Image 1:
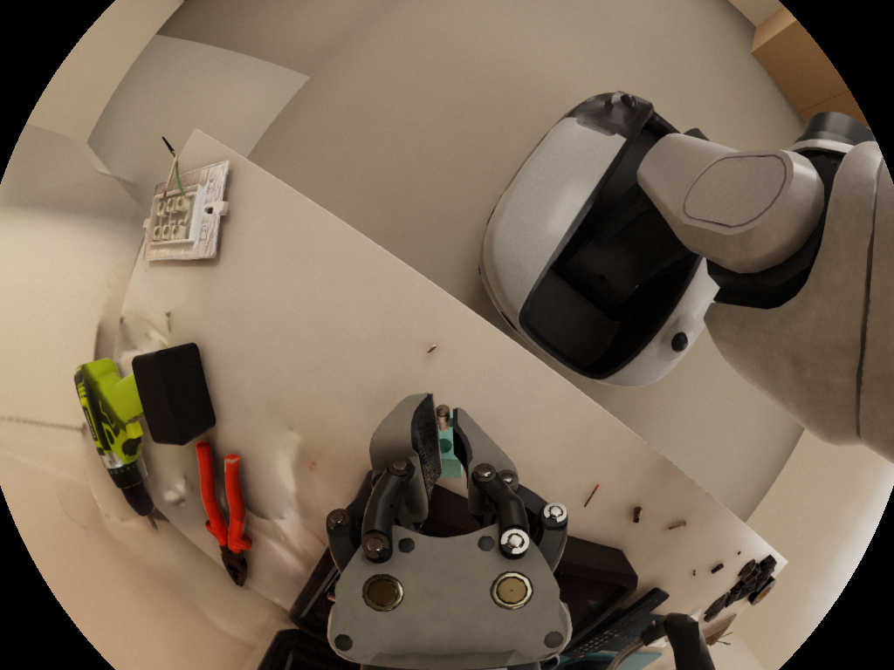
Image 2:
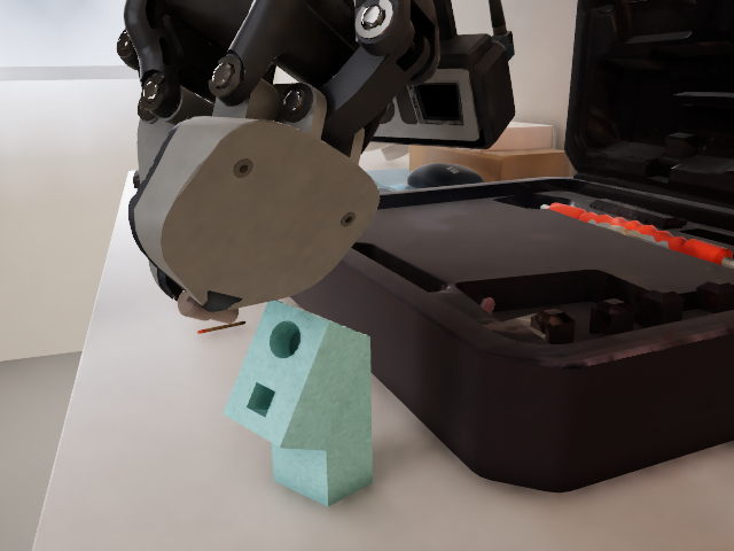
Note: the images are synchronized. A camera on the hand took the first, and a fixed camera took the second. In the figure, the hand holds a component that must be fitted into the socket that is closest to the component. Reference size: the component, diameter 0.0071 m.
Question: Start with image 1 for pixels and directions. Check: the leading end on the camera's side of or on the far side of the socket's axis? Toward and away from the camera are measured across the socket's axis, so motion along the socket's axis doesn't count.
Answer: Camera's side
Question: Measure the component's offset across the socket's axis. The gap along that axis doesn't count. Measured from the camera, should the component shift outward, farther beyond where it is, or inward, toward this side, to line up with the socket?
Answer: Outward
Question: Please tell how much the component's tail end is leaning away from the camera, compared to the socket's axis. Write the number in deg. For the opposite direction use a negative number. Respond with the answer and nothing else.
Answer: 2
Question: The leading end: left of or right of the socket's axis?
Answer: Right
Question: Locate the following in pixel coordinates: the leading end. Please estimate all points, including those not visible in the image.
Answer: [444, 428]
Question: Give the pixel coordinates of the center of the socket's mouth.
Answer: [443, 445]
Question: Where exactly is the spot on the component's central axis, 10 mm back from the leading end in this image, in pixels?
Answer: [443, 416]
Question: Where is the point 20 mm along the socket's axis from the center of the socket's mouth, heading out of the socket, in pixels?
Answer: [440, 425]
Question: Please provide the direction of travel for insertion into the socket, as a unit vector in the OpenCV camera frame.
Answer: [0.06, 0.80, 0.59]
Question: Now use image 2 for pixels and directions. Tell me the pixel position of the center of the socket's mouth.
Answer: [284, 339]
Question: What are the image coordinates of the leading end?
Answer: [232, 313]
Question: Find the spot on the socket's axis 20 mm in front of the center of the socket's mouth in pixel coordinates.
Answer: [238, 326]
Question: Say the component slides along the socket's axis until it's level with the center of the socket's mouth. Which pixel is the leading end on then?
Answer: [281, 328]
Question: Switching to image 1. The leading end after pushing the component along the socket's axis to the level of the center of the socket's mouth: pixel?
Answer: [446, 449]
